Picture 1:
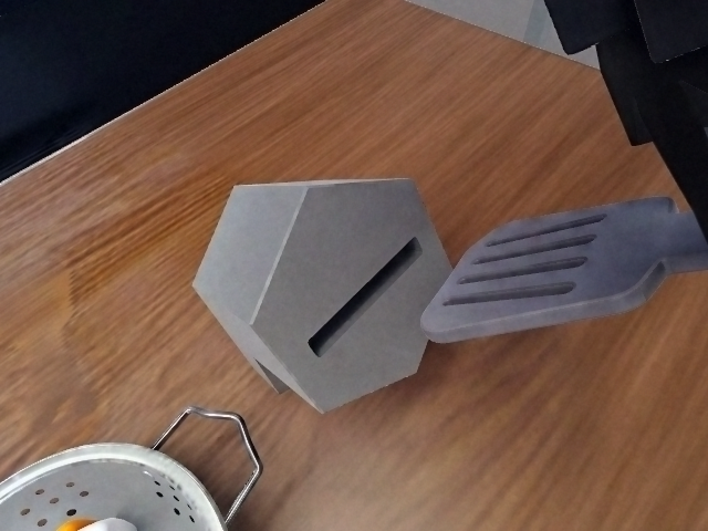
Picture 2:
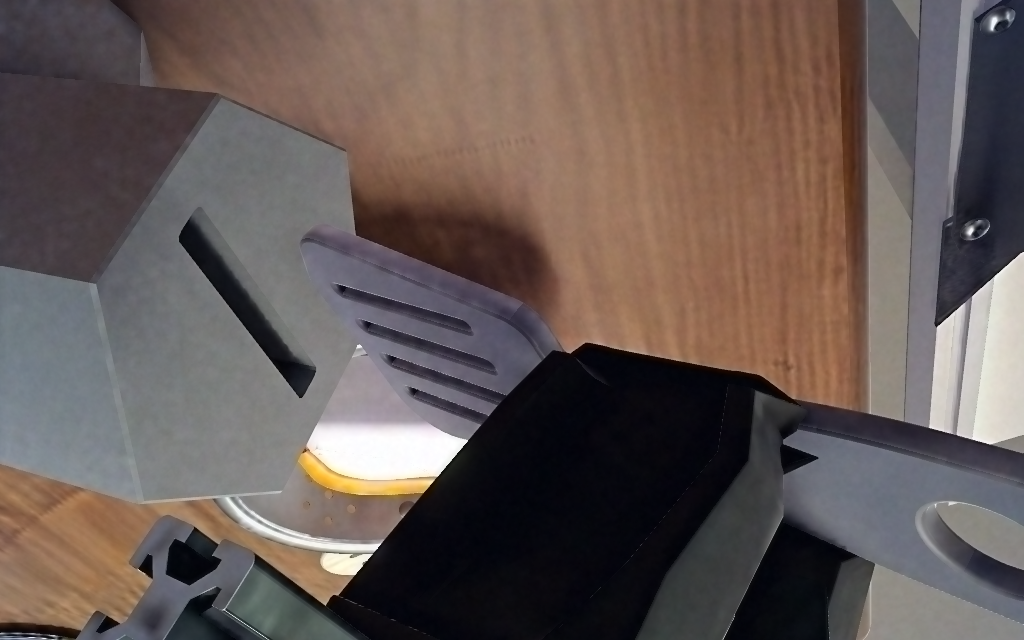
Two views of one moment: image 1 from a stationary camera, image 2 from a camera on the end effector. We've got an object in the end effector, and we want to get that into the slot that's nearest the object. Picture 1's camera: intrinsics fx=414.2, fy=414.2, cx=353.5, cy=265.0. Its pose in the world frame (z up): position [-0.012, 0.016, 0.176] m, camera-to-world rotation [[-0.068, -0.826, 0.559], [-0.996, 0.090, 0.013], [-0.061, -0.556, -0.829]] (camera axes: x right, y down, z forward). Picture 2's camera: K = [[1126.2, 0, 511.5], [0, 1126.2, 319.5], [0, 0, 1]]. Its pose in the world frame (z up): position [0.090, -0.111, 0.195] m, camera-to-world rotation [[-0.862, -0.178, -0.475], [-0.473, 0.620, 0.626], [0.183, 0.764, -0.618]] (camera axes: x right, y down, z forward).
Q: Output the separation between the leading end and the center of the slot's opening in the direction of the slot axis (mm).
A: 22.8
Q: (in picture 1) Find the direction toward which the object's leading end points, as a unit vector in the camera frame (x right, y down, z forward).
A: [-0.61, 0.16, 0.78]
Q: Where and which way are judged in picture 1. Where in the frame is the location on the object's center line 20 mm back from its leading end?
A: (535, 265)
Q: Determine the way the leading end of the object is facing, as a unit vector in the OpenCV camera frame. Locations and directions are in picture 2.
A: [-0.72, -0.20, 0.66]
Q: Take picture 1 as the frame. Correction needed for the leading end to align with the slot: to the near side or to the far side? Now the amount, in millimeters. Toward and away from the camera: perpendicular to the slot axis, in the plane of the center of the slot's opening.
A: 1.7 mm to the near side
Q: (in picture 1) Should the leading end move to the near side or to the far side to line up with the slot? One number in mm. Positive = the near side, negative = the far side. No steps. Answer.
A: 1.7
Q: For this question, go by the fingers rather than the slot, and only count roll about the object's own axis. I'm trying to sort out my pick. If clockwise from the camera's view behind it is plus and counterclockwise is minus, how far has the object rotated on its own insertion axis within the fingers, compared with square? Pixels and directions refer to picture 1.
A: 6°
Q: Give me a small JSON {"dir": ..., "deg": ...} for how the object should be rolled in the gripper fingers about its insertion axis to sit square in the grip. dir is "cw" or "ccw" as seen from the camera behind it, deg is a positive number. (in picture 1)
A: {"dir": "ccw", "deg": 6}
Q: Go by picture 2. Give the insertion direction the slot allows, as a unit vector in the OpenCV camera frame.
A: [-0.90, -0.16, 0.41]
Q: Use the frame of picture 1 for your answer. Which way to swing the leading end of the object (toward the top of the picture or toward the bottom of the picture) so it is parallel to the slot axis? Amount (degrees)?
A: 18° up
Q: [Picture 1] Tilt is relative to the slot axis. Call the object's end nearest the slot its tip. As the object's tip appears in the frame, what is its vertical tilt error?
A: Tip tilted down
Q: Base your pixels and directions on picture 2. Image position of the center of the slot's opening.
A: (254, 310)
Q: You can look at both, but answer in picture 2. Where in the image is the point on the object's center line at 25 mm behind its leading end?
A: (483, 367)
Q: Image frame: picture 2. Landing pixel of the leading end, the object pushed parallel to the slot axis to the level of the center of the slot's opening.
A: (219, 300)
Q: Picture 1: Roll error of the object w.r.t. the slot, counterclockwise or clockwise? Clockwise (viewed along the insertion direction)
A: clockwise
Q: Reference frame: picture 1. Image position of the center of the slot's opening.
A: (370, 293)
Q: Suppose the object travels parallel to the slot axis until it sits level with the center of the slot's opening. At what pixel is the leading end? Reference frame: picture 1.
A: (383, 264)
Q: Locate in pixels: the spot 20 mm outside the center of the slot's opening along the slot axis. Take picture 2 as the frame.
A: (366, 332)
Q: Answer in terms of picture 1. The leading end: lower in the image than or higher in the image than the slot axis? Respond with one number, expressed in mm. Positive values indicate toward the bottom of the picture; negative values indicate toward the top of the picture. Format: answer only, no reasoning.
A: -8.3
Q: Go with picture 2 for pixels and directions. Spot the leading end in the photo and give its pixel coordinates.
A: (353, 325)
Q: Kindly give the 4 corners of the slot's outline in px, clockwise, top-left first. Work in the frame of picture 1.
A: (306, 342), (415, 235), (423, 252), (318, 359)
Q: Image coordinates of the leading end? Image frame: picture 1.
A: (449, 279)
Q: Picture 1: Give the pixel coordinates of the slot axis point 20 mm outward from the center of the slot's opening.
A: (425, 311)
